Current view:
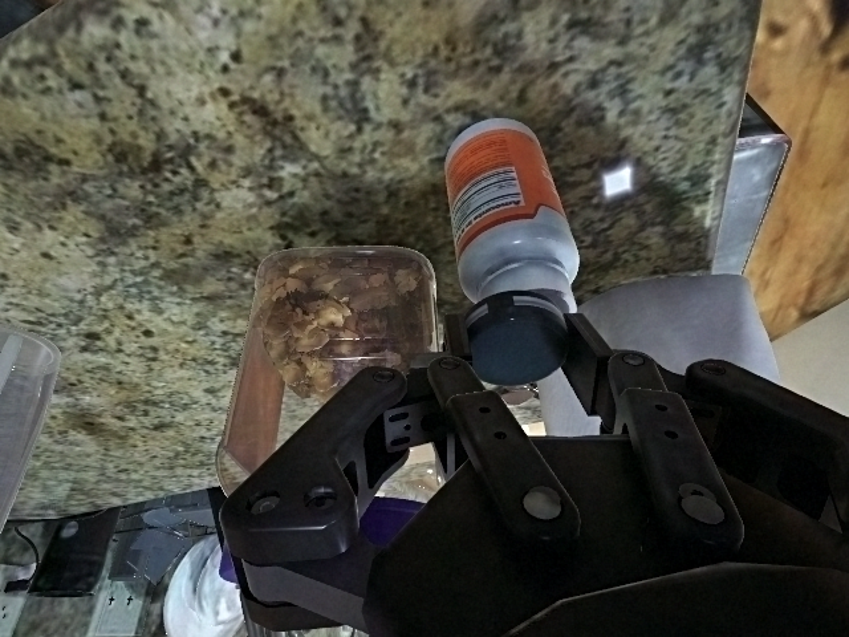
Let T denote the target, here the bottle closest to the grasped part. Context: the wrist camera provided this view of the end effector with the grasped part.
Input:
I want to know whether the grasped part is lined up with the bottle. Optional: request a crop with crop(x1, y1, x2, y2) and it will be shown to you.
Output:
crop(360, 220, 570, 430)
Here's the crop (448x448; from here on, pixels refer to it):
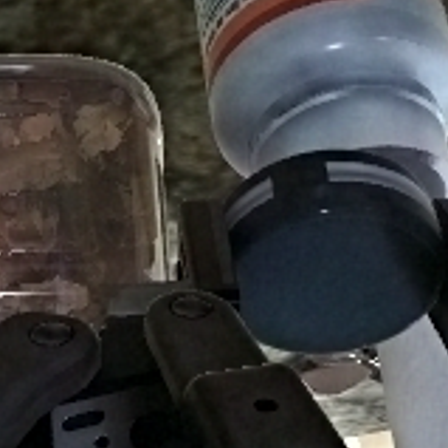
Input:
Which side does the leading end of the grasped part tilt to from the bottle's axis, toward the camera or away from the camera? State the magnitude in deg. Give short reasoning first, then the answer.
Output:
Leading end at [321, 229]
10 mm back along its center line: [329, 271]
If it were straight, that would be at [331, 277]
The difference has a component of 5.0 px toward the camera
At about 3.03 px/mm, that's 5.0 / 3.03 = 1.7 mm
Its back end leans asin(1.7 / 10) = 10° that way, so its leading end points away from the camera
Answer: 10° away
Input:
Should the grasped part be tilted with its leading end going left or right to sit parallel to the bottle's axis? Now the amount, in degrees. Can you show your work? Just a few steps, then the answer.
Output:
Leading end at [321, 229]
10 mm back along its center line: [329, 271]
If it were straight, that would be at [331, 277]
The difference has a component of 0.1 px left
At about 5.91 px/mm, that's 0.1 / 5.91 = 0.0 mm
Its back end leans asin(0.0 / 10) = 0° that way
Answer: 0°
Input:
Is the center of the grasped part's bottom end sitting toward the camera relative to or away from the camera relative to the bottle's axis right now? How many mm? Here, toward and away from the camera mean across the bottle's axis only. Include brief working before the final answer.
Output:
Leading end at [321, 229], bottle at [360, 209]
Gap along the axis ≈ 5.8 mm
Pushed straight on, it lands at [316, 203]
Its miss has a component of 15.0 px toward the camera
Scale that way ≈ 3.13 px/mm
Offset = 15.0 / 3.13 = 4.8 mm
Answer: 4.8 mm toward
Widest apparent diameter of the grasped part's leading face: 221 px
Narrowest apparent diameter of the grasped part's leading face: 150 px
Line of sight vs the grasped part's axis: 47°
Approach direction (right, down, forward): [-0.05, -0.80, 0.59]
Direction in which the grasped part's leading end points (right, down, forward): [0.00, -0.70, 0.71]
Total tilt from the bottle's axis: 10°
